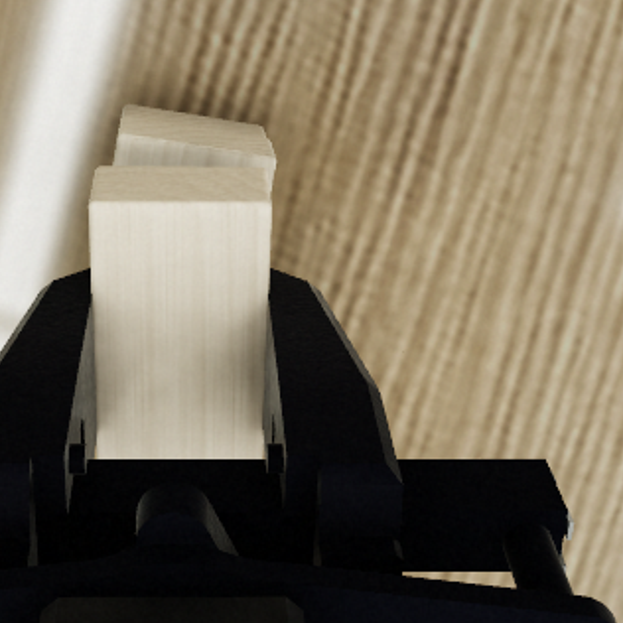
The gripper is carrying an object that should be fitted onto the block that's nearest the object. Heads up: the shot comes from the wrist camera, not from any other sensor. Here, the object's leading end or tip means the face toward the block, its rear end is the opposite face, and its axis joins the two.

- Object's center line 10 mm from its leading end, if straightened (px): (181, 342)
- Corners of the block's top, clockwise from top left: (116, 131), (280, 156), (222, 458), (68, 437)
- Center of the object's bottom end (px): (181, 316)
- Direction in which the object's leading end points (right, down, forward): [-0.01, -0.39, 0.92]
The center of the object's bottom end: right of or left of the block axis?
Right
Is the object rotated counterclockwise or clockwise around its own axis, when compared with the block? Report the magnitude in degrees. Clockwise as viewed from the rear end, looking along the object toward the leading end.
Counterclockwise, 9°
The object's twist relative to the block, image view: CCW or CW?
CCW
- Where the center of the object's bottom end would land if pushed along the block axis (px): (181, 302)
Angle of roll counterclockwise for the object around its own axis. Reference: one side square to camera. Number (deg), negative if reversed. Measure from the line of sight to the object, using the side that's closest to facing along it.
1
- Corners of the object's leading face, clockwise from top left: (95, 163), (267, 164), (257, 453), (104, 452)
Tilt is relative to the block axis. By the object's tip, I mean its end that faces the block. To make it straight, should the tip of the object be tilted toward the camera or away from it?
The tip should be tilted 9° away from the camera.
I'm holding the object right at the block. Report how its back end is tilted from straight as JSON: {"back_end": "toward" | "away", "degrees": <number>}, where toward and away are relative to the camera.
{"back_end": "away", "degrees": 9}
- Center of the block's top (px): (171, 301)
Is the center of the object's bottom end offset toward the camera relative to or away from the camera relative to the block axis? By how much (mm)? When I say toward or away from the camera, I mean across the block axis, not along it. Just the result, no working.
Away, 0.2 mm
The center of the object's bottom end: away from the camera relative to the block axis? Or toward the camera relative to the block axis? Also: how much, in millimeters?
Away, 0.2 mm
